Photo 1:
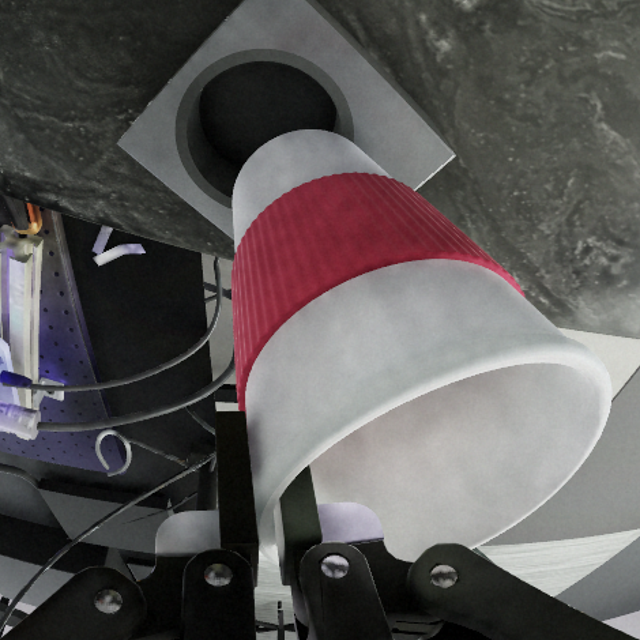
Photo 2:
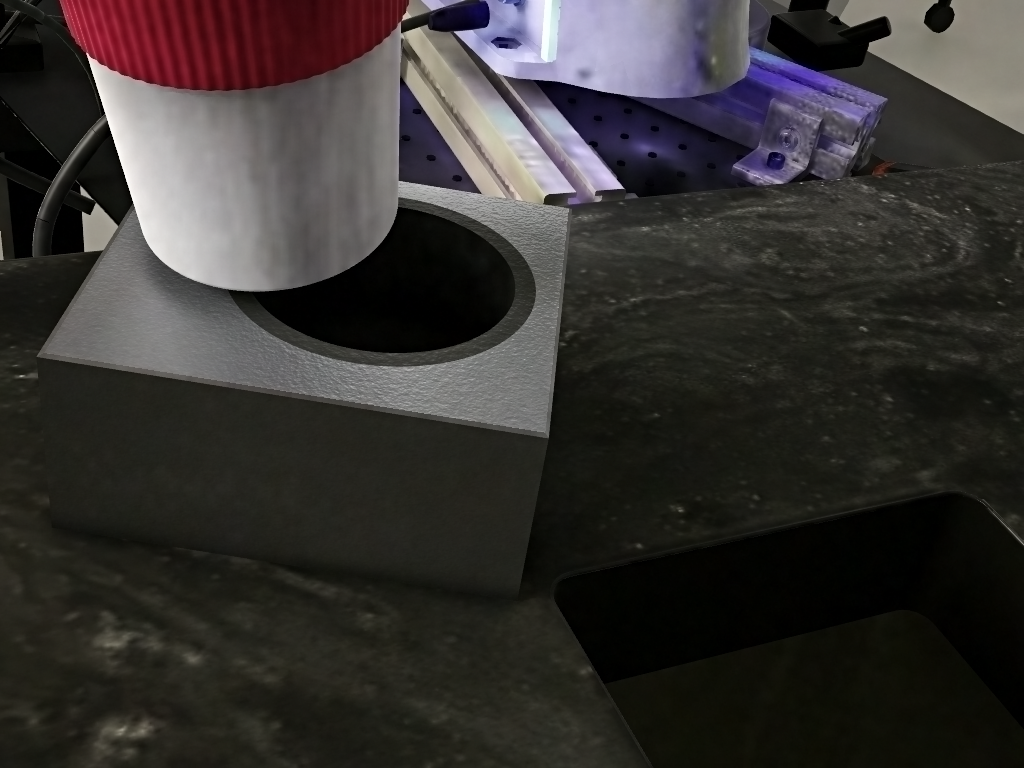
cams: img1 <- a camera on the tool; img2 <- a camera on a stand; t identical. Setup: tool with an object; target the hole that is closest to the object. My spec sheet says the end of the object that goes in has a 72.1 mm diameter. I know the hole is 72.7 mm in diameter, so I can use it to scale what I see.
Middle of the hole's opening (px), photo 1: (263, 137)
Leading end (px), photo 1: (305, 197)
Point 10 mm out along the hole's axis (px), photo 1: (262, 145)
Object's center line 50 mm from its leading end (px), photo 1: (332, 253)
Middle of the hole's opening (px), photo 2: (382, 273)
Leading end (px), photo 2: (271, 209)
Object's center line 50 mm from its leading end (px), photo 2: (247, 46)
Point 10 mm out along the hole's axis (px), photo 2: (385, 241)
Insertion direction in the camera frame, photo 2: [-0.13, 0.79, 0.60]
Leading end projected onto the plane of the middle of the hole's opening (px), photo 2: (270, 245)
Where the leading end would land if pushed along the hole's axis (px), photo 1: (304, 186)
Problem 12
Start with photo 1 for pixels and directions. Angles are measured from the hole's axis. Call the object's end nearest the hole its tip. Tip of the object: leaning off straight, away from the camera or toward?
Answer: Away
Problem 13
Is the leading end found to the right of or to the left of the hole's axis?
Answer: Right
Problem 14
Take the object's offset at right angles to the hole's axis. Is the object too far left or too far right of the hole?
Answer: right
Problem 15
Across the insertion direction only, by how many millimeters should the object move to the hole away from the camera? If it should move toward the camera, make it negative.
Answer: -25 mm
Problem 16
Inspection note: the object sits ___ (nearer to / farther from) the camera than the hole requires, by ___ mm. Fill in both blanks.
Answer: Farther from, 25 mm
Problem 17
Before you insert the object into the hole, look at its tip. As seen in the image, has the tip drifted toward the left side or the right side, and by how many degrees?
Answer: The left side, 11 degrees
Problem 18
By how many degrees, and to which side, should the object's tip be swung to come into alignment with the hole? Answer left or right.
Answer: 11 degrees, right
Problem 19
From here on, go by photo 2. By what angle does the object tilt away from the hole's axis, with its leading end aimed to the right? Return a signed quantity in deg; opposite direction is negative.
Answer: 7
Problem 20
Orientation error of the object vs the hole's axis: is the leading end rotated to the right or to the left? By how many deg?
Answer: Right, 7 degrees
